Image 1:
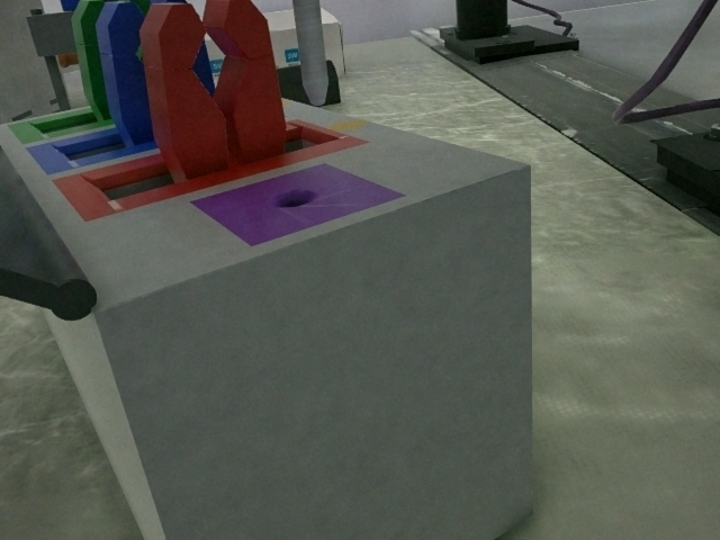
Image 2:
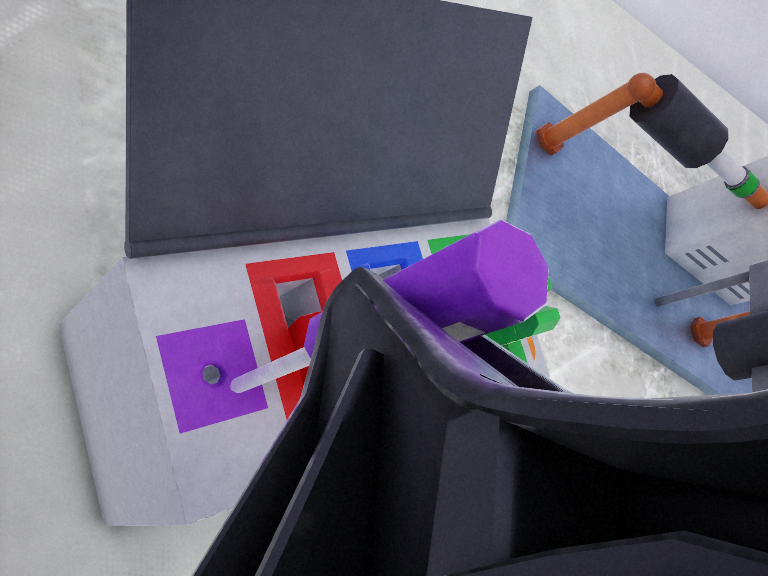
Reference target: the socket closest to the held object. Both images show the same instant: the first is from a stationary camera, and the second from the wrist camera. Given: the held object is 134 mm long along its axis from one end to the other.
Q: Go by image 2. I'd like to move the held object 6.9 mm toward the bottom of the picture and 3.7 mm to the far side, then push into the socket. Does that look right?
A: No. That move goes the wrong way. Tilt the held object's back end 3° to the far side, pivoting on its leading end. Move the held object 6.9 mm toward the top of the picture and 3.7 mm to the far side. Then slide it straight in.
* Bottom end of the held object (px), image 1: [318, 104]
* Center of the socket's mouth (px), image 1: [293, 198]
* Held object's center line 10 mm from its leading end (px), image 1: [312, 52]
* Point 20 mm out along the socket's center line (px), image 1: [277, 103]
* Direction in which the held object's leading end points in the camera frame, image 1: [0.09, 0.87, 0.48]
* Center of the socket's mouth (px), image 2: [213, 373]
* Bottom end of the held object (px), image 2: [233, 387]
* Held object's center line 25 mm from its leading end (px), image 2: [263, 374]
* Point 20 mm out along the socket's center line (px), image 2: [237, 362]
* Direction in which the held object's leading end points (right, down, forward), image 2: [-0.53, 0.27, 0.80]
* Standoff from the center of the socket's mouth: 18.6 mm
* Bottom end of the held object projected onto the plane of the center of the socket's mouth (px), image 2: [211, 395]
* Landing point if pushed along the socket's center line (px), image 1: [330, 192]
